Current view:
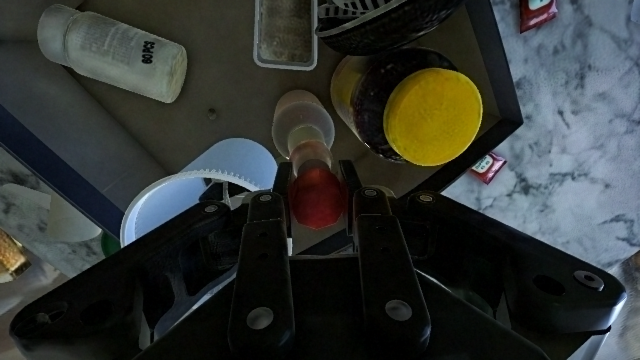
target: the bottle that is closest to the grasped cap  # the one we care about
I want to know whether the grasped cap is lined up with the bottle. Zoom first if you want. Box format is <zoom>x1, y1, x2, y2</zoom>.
<zoom>270, 130, 370, 230</zoom>
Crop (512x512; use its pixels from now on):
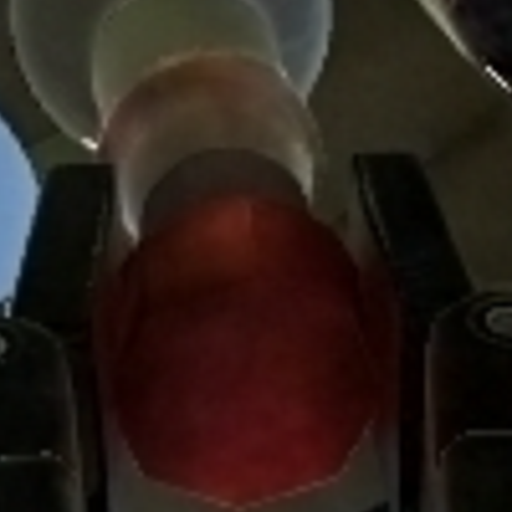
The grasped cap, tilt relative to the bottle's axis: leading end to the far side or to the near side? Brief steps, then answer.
If it were straight, the grasped cap would be seen about 26° from end-on
It's seen about 32° from end-on
Its tail end leans 32 - 26 = 6° to the far side, so its leading end points to the near side
Answer: Near side
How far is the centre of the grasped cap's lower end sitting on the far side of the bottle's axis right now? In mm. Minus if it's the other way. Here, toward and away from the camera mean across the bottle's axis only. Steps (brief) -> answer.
Leading end at (237, 309), bottle at (226, 230)
Gap along the axis ≈ 14.1 mm
Pushed straight on, it lands at (224, 252)
Its miss has a component of 20.5 px to the far side
Scale that way ≈ 8.89 px/mm
Offset = 20.5 / 8.89 = 2.3 mm
Answer: 2.3
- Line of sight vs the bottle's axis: 23 deg
